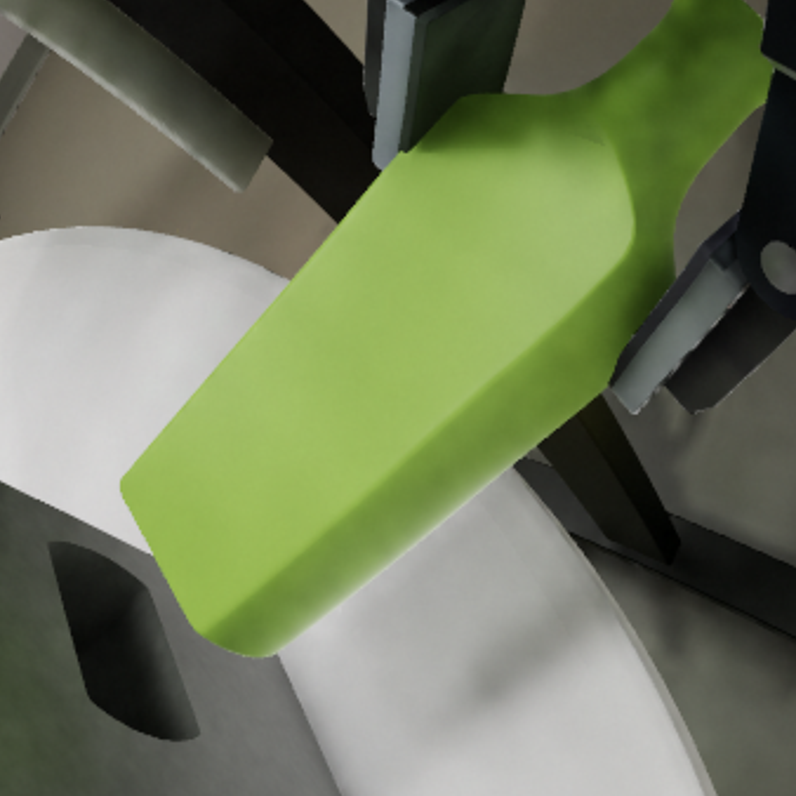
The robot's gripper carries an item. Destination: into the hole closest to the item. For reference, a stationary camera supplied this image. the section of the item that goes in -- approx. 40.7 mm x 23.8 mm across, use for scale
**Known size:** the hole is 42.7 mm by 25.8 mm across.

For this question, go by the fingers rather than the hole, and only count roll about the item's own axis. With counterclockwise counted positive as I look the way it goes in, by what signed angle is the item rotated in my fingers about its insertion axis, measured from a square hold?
-17.5°
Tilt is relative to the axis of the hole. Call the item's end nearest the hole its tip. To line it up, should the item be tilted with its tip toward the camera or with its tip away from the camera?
Tilt it 3.6° with its tip toward the camera.
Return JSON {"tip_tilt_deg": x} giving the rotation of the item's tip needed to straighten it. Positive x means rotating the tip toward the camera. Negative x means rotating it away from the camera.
{"tip_tilt_deg": 3.6}
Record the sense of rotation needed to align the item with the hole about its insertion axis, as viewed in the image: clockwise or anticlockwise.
clockwise
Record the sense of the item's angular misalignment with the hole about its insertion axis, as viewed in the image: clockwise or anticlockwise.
anticlockwise
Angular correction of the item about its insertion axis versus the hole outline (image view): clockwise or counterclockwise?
clockwise
